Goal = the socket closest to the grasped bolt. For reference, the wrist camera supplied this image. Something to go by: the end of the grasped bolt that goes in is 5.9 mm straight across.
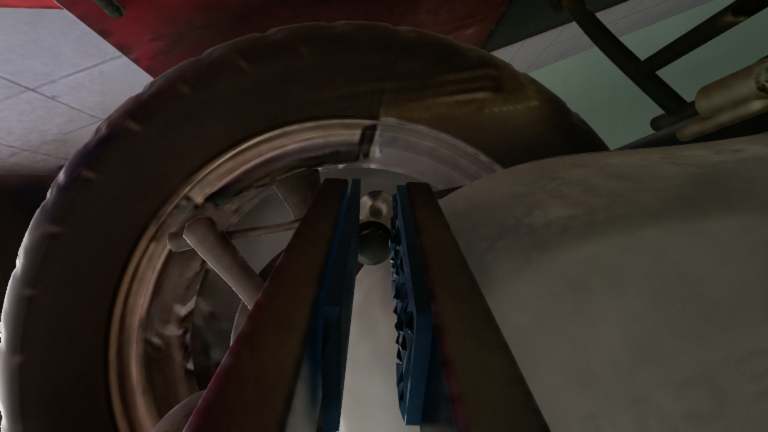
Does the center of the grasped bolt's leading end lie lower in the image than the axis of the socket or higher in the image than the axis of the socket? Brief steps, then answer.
Leading end at (360, 227), socket at (377, 210)
Gap along the axis ≈ 5.9 mm
Pushed straight in, it lands at (360, 227)
Its miss has a component of 17.4 px toward the bottom of the picture
Scale that way ≈ 2.67 px/mm
Offset = 17.4 / 2.67 = 6.5 mm
=> lower
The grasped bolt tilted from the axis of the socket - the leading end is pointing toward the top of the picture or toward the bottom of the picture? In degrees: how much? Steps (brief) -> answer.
Leading end at (360, 227)
30 mm back along its center line: (369, 240)
If it were straight, that would be at (359, 223)
The difference has a component of 17.2 px toward the bottom of the picture
At about 3.58 px/mm, that's 17.2 / 3.58 = 4.8 mm
Its tail end leans asin(4.8 / 30) = 9° that way, so its leading end points toward the top of the picture
=> up, 9°
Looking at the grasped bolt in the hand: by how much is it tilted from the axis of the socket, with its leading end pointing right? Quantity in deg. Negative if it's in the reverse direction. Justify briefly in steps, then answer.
Leading end at (360, 227)
30 mm back along its center line: (369, 240)
If it were straight, that would be at (359, 223)
The difference has a component of 10.0 px right
At about 3.58 px/mm, that's 10.0 / 3.58 = 2.8 mm
Its tail end leans asin(2.8 / 30) = 5° that way, so its leading end points left
=> -5
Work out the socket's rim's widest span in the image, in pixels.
17 px
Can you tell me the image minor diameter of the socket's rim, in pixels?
17 px
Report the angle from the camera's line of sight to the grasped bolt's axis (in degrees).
9°
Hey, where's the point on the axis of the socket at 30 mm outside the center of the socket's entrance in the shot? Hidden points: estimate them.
(382, 202)
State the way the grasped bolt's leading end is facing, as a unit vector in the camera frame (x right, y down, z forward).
[-0.15, -0.10, 0.98]
